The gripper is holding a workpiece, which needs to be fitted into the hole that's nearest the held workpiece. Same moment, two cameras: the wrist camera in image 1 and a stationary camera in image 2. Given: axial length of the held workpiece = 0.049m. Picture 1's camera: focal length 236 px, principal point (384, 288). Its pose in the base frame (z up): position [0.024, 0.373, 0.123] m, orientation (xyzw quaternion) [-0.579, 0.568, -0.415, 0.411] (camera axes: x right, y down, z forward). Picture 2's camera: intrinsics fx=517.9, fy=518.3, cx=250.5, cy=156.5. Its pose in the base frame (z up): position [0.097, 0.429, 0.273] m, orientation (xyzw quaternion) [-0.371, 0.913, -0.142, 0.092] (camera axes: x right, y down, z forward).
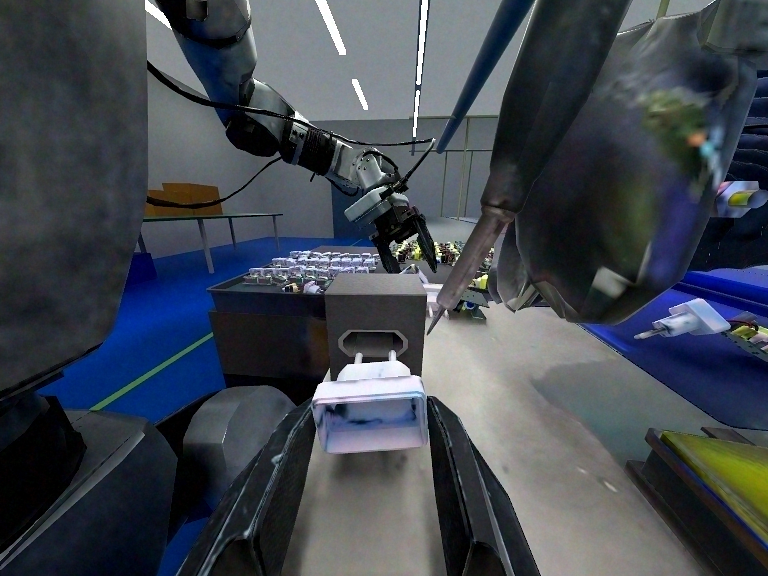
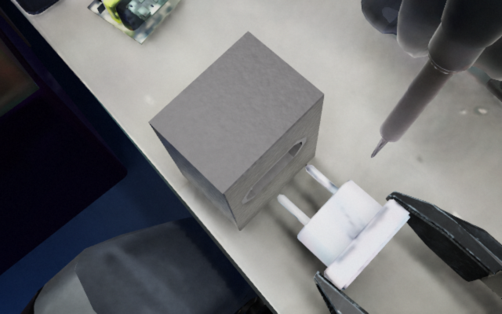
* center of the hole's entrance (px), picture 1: (373, 343)
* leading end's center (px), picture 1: (375, 352)
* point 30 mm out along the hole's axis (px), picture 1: (369, 376)
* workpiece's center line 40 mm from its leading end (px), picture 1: (372, 408)
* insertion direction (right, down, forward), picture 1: [0.01, -0.32, 0.95]
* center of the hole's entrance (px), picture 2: (274, 170)
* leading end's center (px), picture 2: (292, 180)
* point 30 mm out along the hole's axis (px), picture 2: (323, 214)
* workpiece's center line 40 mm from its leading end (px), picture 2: (359, 241)
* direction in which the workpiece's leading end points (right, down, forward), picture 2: [-0.71, -0.65, 0.27]
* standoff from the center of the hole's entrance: 9.4 mm
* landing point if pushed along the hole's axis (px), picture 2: (277, 167)
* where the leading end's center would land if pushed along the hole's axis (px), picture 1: (376, 343)
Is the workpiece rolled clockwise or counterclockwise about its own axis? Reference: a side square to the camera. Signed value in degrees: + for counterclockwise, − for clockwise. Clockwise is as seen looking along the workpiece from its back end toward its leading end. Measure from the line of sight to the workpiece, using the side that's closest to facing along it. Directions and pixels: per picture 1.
9
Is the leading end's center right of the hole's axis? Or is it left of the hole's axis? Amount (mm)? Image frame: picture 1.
right, 2.0 mm
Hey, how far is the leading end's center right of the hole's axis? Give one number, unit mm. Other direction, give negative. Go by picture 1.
2.0
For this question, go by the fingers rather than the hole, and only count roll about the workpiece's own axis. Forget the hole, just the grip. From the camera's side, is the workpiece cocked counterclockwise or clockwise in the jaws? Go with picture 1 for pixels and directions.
counterclockwise
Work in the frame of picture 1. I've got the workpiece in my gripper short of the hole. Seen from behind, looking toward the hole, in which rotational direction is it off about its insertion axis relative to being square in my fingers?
Counter-clockwise
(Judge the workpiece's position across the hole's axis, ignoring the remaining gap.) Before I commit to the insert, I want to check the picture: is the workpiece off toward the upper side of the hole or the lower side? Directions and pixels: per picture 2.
It's off toward the upper side in the picture.
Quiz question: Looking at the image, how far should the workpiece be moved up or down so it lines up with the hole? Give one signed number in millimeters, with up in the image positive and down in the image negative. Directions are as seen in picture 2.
-2.0 mm
